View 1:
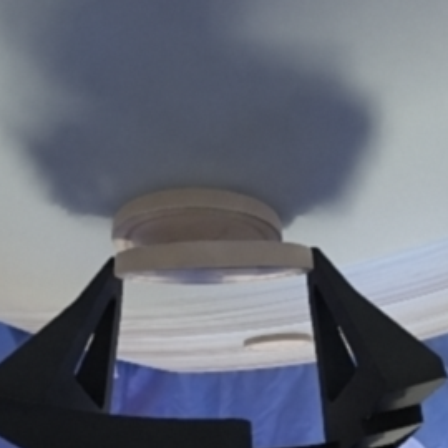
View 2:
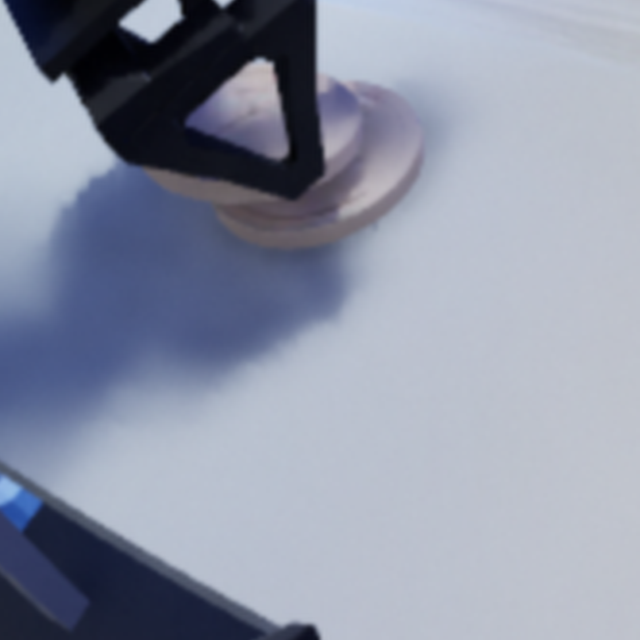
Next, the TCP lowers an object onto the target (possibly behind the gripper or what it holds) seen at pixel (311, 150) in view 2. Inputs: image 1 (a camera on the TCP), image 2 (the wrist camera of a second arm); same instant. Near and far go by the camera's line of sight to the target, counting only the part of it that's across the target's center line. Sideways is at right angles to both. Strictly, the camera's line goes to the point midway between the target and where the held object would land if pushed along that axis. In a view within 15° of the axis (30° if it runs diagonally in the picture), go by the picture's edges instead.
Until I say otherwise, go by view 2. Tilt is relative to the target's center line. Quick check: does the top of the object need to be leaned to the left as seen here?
Yes.

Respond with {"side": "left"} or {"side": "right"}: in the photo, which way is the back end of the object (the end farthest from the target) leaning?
{"side": "right"}

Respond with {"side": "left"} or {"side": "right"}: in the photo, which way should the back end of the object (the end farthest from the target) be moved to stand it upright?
{"side": "left"}

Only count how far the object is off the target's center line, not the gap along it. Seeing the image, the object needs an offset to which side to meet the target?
The right

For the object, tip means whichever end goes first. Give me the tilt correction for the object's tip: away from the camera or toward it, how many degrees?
Away from the camera, 5°
